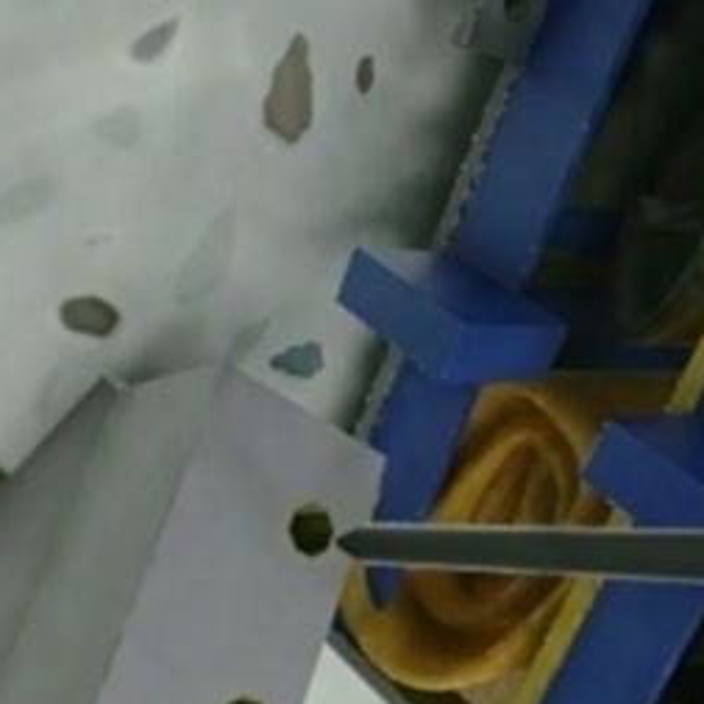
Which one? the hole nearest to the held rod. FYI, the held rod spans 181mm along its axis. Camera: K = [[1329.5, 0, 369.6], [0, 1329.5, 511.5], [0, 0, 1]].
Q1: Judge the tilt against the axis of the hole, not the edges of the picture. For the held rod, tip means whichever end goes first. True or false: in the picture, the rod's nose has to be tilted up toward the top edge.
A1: False

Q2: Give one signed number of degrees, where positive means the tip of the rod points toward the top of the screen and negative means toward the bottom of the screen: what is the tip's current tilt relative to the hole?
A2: 3

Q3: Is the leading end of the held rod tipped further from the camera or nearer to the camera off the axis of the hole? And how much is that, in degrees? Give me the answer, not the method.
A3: 1° nearer

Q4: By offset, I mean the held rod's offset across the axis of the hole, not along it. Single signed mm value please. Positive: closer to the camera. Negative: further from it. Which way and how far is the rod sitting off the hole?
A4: 3

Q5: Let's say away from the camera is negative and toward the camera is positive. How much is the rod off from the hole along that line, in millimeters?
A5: +3 mm

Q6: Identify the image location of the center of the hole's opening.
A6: (311, 530)

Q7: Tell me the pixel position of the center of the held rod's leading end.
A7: (339, 542)

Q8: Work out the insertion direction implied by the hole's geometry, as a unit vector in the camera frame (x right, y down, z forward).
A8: [-0.60, 0.05, 0.80]

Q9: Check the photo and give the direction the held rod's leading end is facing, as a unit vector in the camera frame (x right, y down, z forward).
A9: [-0.62, 0.00, 0.79]

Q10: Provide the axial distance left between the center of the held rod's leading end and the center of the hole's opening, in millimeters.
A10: 13

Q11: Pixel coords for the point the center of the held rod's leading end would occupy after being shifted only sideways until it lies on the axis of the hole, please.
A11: (354, 527)

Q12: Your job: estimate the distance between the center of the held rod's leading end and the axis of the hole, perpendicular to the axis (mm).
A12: 4
